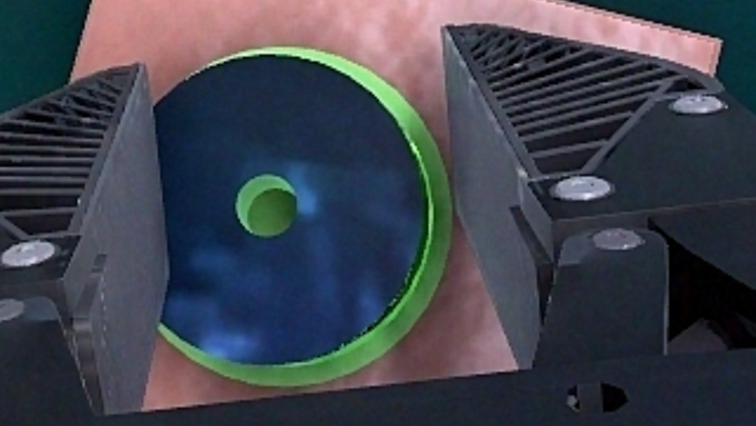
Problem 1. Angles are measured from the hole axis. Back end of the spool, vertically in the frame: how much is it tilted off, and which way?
8°, up
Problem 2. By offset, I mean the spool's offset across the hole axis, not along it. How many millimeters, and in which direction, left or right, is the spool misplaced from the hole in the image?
0.6 mm, left
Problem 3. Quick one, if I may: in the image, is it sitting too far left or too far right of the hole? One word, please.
left
